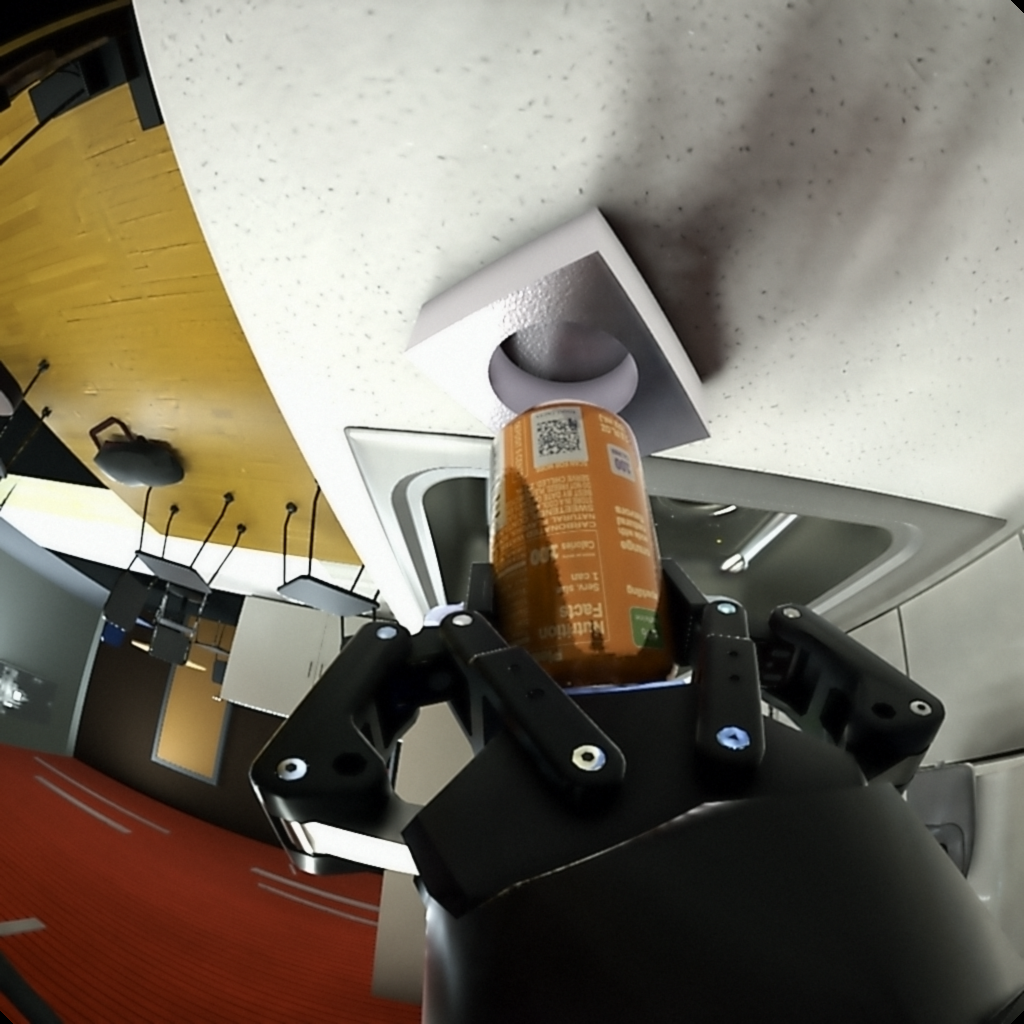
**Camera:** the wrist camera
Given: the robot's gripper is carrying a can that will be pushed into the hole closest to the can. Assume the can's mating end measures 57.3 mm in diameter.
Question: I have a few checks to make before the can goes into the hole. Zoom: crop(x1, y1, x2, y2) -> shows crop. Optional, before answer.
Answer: crop(310, 220, 890, 800)
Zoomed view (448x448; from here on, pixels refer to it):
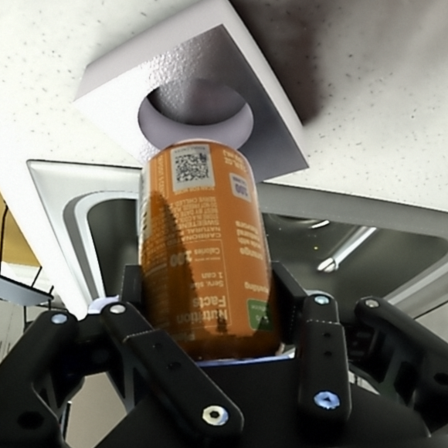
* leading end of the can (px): [194, 169]
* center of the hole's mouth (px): [194, 123]
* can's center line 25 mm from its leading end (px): [198, 209]
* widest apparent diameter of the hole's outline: 116 px
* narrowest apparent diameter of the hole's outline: 81 px
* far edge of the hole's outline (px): [192, 159]
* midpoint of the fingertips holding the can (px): [201, 279]
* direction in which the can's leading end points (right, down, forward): [-0.03, -0.85, 0.53]
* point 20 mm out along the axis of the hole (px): [193, 152]
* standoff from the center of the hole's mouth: 21 mm
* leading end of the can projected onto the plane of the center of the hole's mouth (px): [196, 138]
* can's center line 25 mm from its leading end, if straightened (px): [191, 210]
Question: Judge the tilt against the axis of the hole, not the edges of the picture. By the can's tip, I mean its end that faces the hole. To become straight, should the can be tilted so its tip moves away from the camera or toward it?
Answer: It should be tilted so its tip moves toward the camera.
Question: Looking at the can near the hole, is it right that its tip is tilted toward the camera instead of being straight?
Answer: No
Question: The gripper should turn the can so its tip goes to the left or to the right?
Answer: So the tip goes to the right.
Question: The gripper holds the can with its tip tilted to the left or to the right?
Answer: The tip is tilted to the left.
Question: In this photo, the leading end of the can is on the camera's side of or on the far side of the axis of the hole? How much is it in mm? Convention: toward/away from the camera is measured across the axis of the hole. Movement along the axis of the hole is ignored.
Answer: 12 mm to the far side
